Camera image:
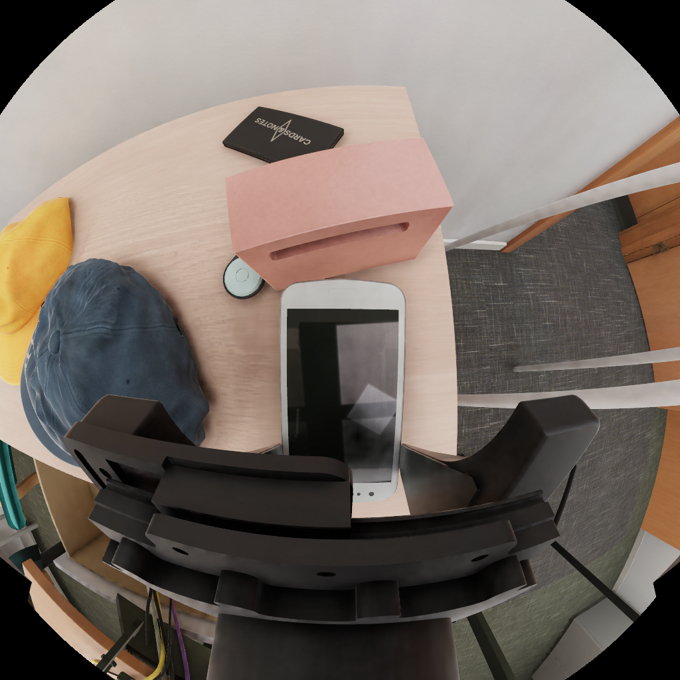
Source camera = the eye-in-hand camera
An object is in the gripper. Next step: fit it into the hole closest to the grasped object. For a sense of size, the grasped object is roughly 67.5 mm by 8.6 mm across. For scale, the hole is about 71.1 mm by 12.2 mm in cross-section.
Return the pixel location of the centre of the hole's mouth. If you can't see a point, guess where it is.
[340, 239]
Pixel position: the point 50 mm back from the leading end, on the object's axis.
[342, 372]
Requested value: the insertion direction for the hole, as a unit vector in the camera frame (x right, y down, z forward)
[-0.23, -0.97, 0.05]
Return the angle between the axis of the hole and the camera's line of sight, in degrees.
67°
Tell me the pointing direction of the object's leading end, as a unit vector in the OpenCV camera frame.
[0.01, -1.00, -0.03]
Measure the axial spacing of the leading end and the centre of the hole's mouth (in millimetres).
15 mm
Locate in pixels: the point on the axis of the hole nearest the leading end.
[347, 268]
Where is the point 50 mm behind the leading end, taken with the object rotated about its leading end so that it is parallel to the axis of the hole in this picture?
[365, 370]
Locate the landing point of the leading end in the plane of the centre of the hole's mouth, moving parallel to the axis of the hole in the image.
[336, 252]
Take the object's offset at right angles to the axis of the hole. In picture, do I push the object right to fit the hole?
Yes
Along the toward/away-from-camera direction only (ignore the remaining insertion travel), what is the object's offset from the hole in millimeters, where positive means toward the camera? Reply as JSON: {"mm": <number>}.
{"mm": -17}
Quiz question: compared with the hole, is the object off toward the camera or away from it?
Away from it
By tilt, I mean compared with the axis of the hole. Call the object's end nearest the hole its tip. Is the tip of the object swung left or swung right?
It's swung right.
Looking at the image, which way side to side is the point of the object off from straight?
Right
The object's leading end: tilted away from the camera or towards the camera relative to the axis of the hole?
towards
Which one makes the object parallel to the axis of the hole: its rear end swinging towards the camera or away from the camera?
towards
